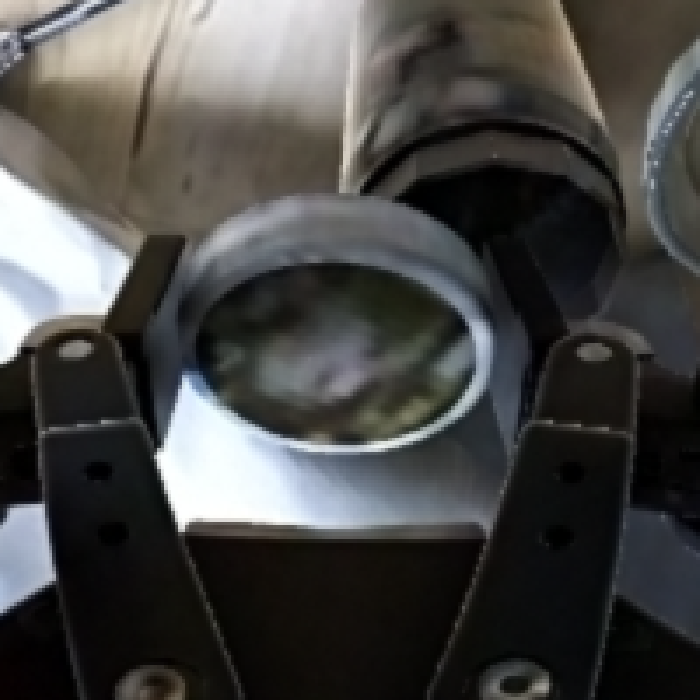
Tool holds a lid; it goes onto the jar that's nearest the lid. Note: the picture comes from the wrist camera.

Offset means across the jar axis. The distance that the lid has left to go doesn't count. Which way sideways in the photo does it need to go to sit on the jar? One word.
right
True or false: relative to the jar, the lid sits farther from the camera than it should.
True
